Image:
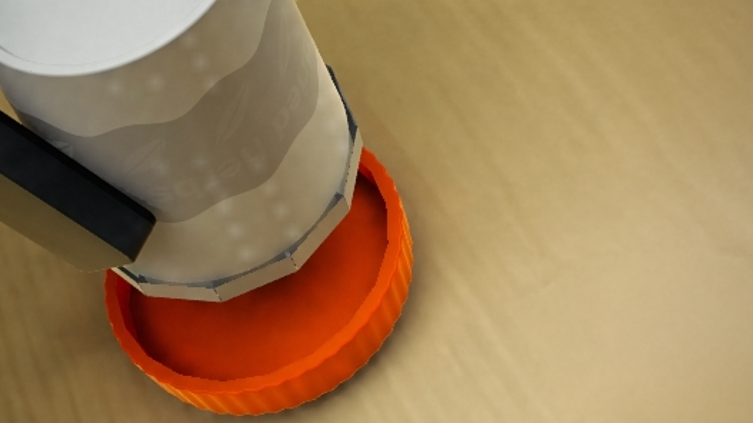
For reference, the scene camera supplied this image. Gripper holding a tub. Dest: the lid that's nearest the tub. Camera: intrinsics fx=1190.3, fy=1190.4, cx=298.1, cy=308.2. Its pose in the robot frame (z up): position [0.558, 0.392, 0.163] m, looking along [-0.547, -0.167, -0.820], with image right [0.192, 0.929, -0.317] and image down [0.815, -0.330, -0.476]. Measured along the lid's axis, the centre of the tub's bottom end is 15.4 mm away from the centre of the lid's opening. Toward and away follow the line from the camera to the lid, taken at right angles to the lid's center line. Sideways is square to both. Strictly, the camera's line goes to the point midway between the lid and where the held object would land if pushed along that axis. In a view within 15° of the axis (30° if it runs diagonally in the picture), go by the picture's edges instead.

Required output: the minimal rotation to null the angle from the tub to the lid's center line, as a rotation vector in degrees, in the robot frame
[5, -5, 0]

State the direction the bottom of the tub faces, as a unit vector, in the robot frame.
[-0.09, -0.08, -0.99]

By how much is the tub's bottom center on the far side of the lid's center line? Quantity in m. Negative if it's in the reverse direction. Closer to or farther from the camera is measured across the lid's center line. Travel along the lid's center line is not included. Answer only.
0.004

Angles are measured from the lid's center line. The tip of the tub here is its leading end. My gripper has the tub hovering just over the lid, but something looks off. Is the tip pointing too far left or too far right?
Too far left.

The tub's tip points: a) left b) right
a

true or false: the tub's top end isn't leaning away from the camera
true

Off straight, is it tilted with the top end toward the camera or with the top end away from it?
Top toward

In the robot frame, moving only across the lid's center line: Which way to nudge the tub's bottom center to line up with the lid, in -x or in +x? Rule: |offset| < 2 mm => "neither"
+x

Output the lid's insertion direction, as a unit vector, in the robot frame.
[0.00, 0.00, -1.00]

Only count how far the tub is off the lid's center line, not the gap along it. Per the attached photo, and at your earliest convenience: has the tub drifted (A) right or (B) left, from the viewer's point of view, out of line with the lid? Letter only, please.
A

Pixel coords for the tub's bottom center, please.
(216, 169)

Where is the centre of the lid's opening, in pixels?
(248, 249)

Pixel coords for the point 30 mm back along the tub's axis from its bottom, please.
(152, 49)

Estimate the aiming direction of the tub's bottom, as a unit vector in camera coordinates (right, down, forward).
[0.22, 0.43, 0.88]

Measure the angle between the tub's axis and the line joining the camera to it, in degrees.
36.4°

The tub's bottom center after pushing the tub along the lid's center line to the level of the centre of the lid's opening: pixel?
(251, 223)

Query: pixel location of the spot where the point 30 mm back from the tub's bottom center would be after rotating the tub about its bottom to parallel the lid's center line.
(132, 40)

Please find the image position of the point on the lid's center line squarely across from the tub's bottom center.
(212, 196)
